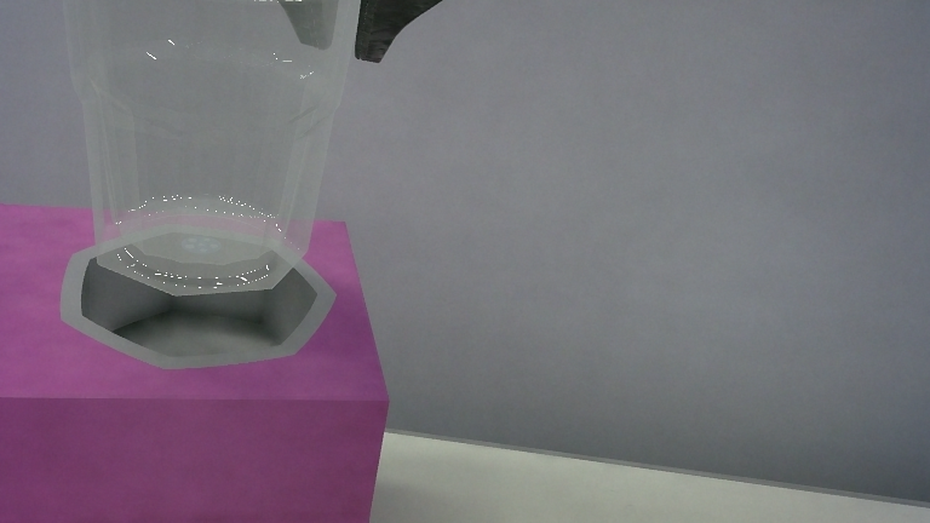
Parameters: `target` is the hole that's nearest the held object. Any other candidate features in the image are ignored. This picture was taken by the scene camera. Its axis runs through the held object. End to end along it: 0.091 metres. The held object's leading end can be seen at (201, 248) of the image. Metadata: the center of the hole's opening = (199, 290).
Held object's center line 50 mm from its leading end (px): (209, 97)
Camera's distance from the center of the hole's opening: 36.8 cm
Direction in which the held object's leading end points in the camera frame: [-0.15, 0.89, 0.43]
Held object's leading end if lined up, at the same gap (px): (201, 250)
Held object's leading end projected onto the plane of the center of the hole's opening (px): (198, 288)

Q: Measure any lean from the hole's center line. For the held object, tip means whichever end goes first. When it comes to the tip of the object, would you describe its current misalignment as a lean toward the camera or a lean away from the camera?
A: Toward
